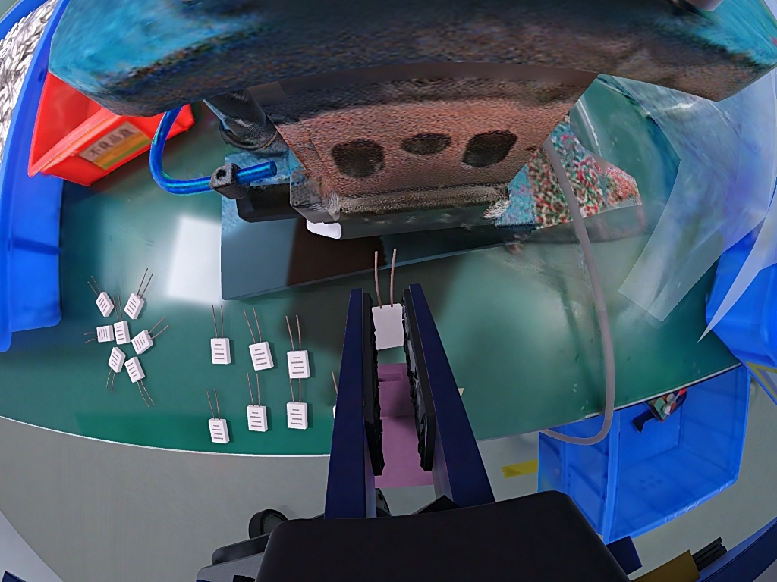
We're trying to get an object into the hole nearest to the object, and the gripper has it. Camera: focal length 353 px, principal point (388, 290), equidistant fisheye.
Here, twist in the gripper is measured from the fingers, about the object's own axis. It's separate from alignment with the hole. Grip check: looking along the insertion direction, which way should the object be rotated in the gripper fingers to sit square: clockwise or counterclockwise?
Clockwise

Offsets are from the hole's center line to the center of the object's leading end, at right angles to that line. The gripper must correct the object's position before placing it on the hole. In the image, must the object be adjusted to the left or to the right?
To the left

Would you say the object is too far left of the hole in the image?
No

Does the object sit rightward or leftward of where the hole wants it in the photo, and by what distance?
Rightward, 2 mm

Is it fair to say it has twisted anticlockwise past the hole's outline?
Yes

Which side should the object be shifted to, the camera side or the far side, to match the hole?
The far side, 5 mm.

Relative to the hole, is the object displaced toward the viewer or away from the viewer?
Toward the viewer

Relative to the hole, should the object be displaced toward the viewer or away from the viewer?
Away from the viewer
